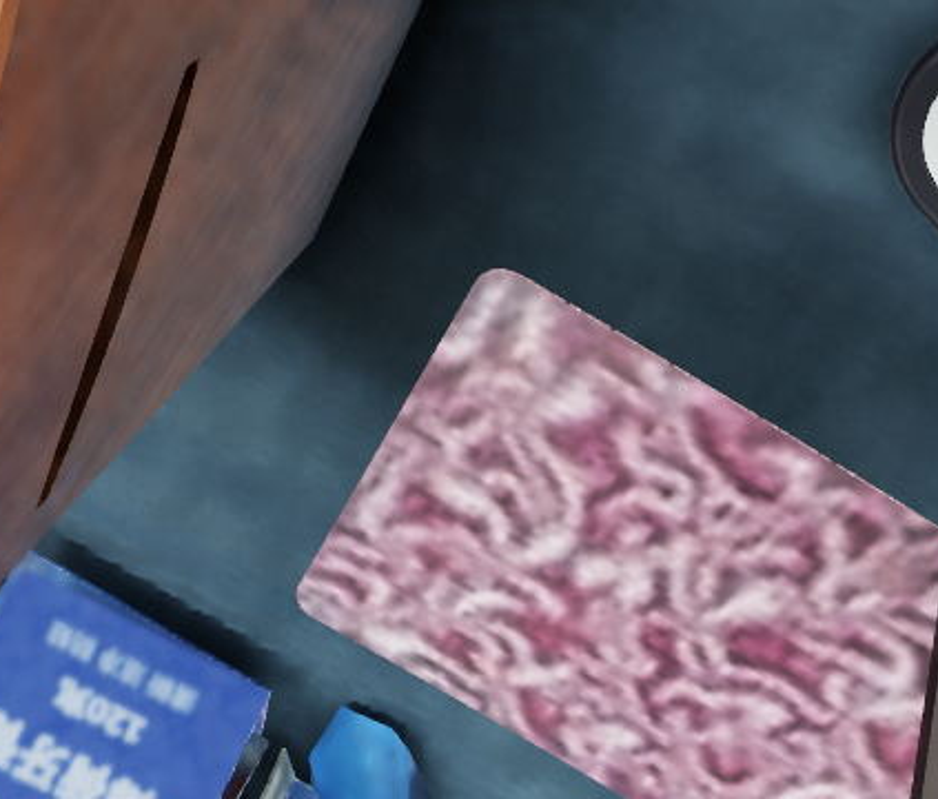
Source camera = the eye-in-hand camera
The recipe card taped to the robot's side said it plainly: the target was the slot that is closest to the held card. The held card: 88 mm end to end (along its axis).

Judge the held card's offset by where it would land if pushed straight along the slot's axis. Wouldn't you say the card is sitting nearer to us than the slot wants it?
No
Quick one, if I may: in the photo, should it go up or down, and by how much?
Down, 1.9 mm
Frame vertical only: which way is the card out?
Toward the top
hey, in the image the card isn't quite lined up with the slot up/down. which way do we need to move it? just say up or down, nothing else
down
